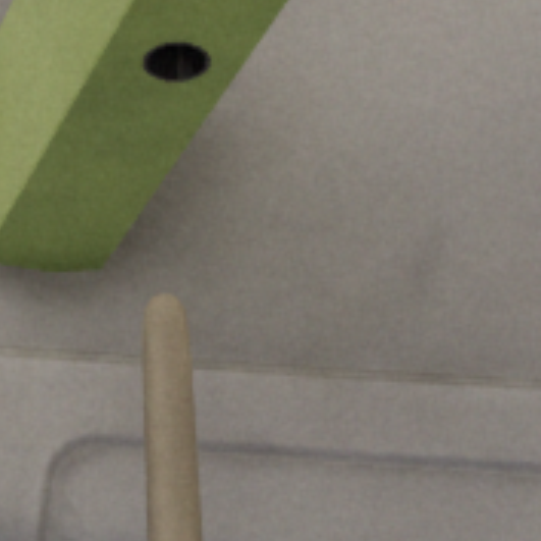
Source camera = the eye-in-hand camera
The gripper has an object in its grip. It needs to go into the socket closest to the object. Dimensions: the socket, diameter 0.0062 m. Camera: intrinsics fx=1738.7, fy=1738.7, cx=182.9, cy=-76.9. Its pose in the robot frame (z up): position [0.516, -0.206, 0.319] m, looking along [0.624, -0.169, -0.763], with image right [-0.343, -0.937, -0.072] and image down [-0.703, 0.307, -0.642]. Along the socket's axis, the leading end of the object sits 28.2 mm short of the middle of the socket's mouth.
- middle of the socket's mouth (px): (176, 62)
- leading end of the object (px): (164, 304)
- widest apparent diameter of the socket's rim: 60 px
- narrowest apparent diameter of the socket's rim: 35 px
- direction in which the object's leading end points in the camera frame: [-0.04, -0.62, 0.78]
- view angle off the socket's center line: 54.4°
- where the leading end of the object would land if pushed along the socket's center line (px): (157, 62)
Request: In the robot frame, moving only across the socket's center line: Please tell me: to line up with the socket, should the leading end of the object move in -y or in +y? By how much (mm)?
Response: -y, 1.9 mm
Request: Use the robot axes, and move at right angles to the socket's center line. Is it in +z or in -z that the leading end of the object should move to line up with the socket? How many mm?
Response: -z, 0.2 mm
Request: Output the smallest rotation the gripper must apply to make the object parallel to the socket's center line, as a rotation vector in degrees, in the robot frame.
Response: [-4, -11, -1]
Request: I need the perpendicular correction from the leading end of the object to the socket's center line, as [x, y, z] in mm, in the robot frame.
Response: [-0.6, -1.9, -0.2]
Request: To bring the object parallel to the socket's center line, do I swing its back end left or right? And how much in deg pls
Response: left, 0.8°
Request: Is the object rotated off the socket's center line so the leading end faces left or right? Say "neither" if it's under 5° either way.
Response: neither
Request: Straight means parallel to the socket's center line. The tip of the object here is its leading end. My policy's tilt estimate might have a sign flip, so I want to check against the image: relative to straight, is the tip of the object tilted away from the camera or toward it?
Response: The tip is tilted away from the camera.
